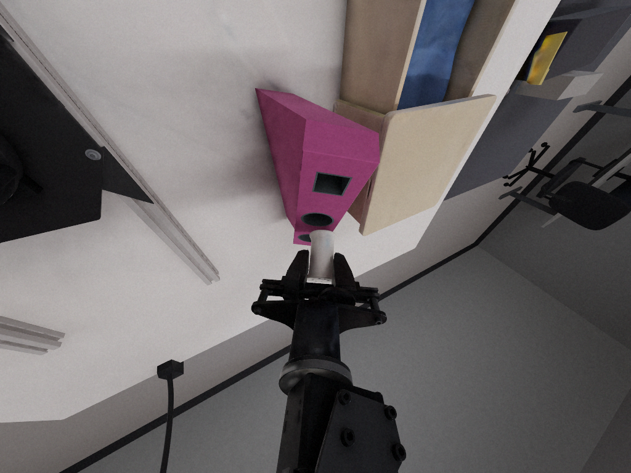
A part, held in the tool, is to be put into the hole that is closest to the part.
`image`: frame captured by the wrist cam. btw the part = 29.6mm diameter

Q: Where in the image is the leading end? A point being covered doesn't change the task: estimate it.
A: (323, 235)
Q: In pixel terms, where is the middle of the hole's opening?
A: (317, 220)
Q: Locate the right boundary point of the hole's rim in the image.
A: (332, 221)
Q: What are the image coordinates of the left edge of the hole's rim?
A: (302, 218)
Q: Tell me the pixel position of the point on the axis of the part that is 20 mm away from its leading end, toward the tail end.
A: (322, 252)
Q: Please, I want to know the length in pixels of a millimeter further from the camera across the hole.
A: 0.4
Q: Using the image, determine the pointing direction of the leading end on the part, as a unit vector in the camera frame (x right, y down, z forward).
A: [0.07, -0.92, 0.38]
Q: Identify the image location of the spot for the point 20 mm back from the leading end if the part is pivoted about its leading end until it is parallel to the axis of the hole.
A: (321, 252)
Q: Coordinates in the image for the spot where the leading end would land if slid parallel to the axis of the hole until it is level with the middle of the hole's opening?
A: (323, 227)
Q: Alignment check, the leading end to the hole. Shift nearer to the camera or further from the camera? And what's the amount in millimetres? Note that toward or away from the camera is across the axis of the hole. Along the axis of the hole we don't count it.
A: Unclear from this view: somewhere between 25 mm nearer and 14 mm nearer. A closer look or another angle would help.
